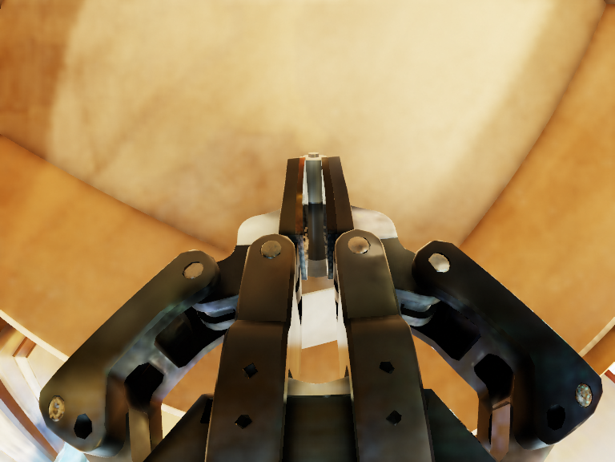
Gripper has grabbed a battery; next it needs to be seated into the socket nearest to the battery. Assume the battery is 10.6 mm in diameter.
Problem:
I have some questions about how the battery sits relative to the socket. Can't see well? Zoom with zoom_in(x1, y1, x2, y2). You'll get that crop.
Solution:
zoom_in(250, 170, 380, 300)
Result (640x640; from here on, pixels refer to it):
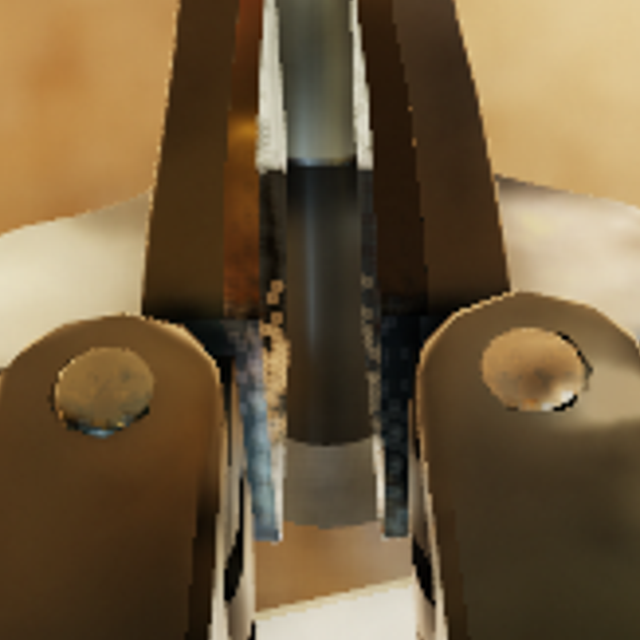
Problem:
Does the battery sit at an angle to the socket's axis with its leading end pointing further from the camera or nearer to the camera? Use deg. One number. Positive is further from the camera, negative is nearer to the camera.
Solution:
-0.3
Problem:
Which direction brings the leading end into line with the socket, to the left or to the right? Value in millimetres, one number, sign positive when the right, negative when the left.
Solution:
0
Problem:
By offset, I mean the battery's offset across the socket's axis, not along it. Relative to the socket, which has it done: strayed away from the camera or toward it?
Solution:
away
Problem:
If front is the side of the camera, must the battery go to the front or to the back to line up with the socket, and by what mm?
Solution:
To the front, 3 mm.
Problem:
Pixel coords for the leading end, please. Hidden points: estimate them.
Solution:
x=329, y=420
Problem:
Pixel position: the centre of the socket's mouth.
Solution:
x=336, y=473
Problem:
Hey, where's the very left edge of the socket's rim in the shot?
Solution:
x=247, y=477
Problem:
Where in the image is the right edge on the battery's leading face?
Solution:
x=389, y=418
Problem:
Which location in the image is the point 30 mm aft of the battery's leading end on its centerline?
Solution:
x=319, y=94
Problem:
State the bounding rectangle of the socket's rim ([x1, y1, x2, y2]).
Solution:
[248, 424, 424, 528]
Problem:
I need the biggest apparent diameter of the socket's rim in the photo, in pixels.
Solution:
176 px
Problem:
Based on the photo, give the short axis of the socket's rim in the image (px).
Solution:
103 px
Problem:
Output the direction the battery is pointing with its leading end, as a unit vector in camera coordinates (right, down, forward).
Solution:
[0.04, 0.87, 0.48]
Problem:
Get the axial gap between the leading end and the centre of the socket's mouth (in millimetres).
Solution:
4 mm
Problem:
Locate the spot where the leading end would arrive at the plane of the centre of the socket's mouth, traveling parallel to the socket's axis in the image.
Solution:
x=330, y=456
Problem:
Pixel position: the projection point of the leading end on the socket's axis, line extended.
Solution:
x=334, y=438
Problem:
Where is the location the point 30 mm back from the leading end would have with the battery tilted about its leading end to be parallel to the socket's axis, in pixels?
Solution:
x=315, y=95
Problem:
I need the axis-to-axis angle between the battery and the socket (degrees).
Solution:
0.7°
